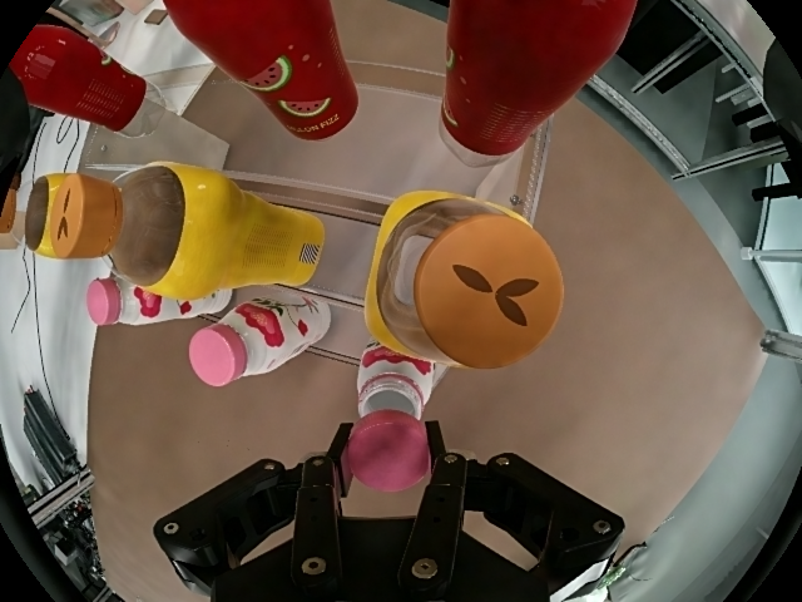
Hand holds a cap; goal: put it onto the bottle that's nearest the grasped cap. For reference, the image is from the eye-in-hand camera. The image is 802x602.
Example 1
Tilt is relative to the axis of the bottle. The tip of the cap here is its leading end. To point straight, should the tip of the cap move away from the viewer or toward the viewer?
toward
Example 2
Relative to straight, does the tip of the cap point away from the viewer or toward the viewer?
away
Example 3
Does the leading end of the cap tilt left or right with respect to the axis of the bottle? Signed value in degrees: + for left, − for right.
1
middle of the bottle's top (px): (388, 414)
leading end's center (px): (389, 447)
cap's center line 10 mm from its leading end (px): (388, 457)
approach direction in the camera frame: [0.05, -0.10, 0.99]
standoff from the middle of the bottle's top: 33.1 mm
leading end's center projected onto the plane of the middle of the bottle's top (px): (393, 417)
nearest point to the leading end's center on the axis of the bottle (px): (383, 443)
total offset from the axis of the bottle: 3.6 mm
